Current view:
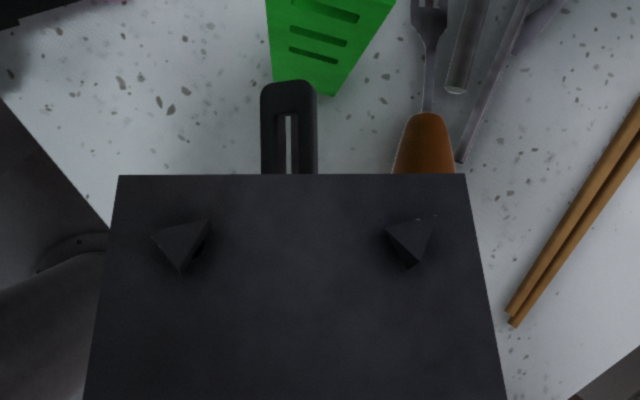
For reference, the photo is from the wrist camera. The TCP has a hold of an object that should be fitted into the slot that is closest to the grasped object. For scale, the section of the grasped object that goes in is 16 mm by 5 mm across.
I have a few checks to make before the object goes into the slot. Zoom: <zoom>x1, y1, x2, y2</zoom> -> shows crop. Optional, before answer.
<zoom>200, 0, 450, 250</zoom>
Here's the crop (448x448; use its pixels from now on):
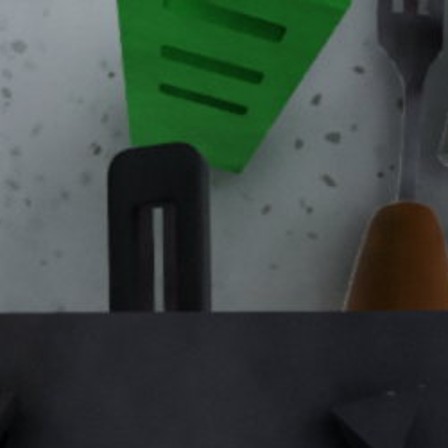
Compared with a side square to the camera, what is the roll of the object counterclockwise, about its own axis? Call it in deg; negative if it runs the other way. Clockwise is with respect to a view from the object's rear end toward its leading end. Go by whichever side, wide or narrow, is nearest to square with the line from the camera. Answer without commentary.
24
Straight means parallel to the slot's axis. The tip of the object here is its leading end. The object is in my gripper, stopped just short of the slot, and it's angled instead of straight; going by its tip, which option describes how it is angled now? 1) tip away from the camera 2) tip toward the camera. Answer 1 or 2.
1
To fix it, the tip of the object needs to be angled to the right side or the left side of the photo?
It needs to be angled to the right side.
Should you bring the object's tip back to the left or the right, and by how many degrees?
The right, 14°
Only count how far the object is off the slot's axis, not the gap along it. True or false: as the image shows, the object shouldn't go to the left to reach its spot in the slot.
True
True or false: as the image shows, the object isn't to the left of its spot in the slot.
False
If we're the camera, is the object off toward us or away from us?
toward us
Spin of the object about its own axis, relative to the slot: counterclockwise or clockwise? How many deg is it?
26 deg counterclockwise
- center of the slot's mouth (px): (211, 65)
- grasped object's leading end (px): (157, 147)
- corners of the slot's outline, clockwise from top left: (161, 43), (265, 73), (259, 85), (160, 57)
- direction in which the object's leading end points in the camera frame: [-0.02, -1.00, 0.00]
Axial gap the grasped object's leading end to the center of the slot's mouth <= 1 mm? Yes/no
no
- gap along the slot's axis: 15.4 mm
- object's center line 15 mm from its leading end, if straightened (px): (135, 241)
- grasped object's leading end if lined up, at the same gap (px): (189, 160)
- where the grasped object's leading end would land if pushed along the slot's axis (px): (180, 50)
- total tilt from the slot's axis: 15 deg
